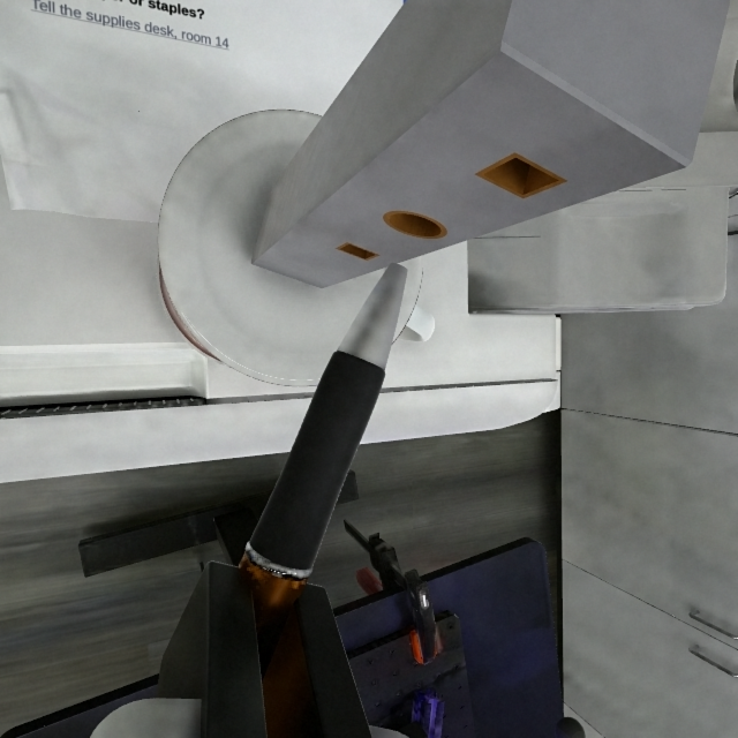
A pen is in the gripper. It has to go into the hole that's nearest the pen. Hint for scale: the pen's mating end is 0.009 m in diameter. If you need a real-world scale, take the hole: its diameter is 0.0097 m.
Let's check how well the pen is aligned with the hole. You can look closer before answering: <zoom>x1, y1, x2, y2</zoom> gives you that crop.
<zoom>210, 150, 540, 480</zoom>
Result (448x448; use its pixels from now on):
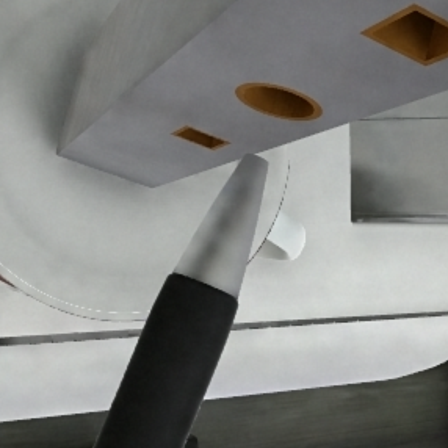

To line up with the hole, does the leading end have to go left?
No

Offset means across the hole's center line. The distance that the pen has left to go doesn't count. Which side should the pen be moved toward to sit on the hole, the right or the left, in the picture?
right

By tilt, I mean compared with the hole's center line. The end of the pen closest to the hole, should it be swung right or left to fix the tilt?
It should be swung left.

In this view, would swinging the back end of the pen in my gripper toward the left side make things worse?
Yes
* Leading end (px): [257, 159]
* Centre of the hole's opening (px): [278, 102]
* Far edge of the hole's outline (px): [275, 114]
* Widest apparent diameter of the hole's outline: 73 px
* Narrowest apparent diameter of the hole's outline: 26 px
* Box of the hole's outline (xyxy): [243, 86, 314, 117]
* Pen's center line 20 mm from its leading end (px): [199, 298]
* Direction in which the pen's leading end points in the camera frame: [0.38, -0.92, 0.06]
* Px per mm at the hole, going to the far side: 2.6
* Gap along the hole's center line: 8.0 mm
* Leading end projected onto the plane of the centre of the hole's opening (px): [272, 102]
